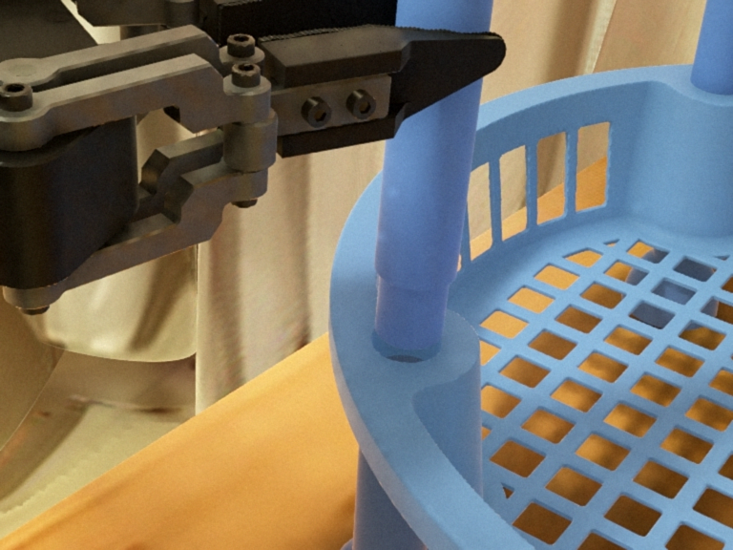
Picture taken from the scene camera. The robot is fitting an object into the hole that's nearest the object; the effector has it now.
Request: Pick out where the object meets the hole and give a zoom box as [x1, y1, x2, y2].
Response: [270, 50, 630, 410]
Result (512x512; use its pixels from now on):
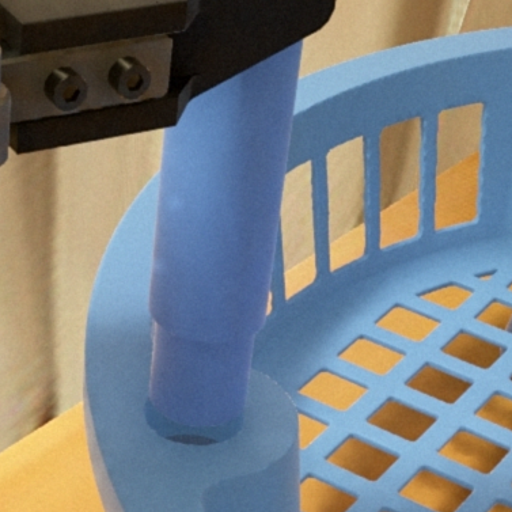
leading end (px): (197, 400)
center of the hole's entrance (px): (194, 413)
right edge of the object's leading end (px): (245, 405)
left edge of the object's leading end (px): (148, 395)
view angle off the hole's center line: 53°
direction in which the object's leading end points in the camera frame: [-0.07, 0.83, 0.55]
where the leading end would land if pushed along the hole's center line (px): (196, 414)
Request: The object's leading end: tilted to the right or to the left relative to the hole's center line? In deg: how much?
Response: 1° left
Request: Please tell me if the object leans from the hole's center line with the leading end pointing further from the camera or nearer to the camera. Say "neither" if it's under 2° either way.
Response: neither
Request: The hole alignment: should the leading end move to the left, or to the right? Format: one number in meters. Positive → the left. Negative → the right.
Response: 0.0003
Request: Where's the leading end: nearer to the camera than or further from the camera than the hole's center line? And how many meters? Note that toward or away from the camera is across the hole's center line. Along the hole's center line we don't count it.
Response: 0.0002 m nearer
